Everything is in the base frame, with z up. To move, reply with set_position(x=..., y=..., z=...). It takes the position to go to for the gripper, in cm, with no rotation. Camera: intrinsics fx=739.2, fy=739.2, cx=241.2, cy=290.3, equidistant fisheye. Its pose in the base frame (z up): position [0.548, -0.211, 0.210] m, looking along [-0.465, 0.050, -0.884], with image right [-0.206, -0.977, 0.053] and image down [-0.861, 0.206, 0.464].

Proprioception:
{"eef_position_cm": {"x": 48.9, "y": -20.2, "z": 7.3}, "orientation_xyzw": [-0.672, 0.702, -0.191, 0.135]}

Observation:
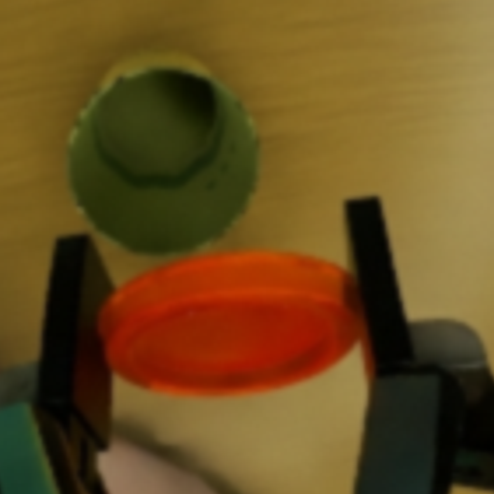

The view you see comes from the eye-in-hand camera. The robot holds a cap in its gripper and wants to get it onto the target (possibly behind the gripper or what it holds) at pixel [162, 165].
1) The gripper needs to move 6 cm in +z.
set_position(x=48.9, y=-20.2, z=13.3)
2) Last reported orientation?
[-0.672, 0.702, -0.191, 0.135]
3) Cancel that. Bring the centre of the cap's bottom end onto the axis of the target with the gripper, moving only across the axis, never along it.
set_position(x=51.1, y=-19.2, z=7.3)
